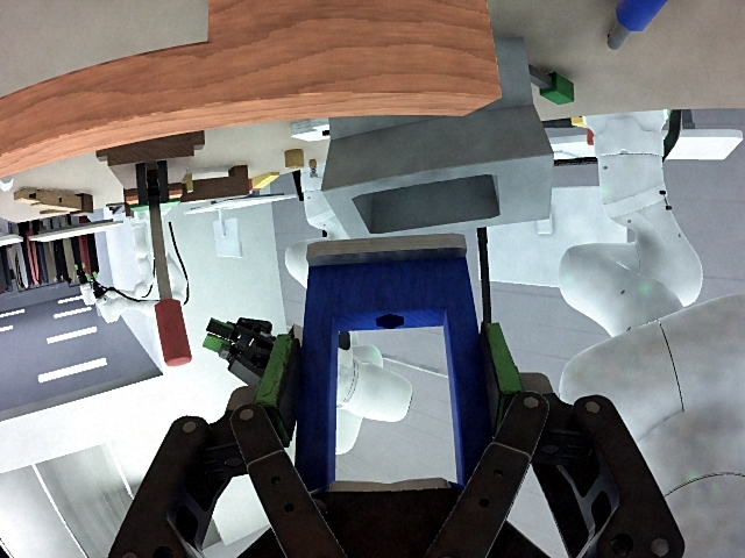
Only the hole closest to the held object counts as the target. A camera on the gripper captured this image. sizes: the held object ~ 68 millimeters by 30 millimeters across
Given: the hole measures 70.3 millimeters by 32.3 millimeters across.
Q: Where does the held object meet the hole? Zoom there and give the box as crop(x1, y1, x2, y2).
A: crop(160, 118, 600, 558)
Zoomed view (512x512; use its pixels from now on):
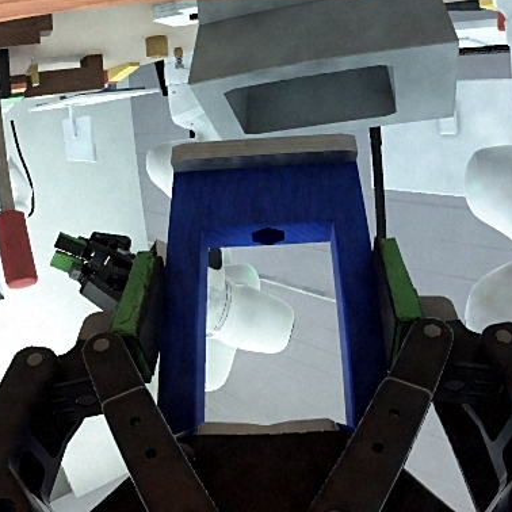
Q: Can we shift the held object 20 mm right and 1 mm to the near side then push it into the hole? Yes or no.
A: No. Tilt the held object's rear end 4° left and 3° to the far side, pivoting on its leading end. Turn it 13° counterclockwise, as seen from its rear end. Then make that move, and slide it straight in.
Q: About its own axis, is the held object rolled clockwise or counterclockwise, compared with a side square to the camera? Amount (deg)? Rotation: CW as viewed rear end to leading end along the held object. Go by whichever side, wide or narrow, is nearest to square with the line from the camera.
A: 2° counterclockwise
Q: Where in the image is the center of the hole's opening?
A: (313, 102)
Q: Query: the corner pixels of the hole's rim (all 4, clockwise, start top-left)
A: (221, 90), (392, 63), (396, 114), (245, 136)
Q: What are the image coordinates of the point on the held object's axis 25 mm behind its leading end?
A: (267, 217)
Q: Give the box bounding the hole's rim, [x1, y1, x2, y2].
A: [221, 63, 396, 136]
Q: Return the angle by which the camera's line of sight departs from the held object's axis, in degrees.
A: 53
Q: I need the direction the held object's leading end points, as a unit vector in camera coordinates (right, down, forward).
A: [-0.01, -0.83, 0.56]
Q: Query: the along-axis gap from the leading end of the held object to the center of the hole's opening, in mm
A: 30
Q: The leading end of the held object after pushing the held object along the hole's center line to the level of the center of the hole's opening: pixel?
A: (266, 104)
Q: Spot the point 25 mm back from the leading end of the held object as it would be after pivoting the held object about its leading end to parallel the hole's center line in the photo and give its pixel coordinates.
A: (263, 219)
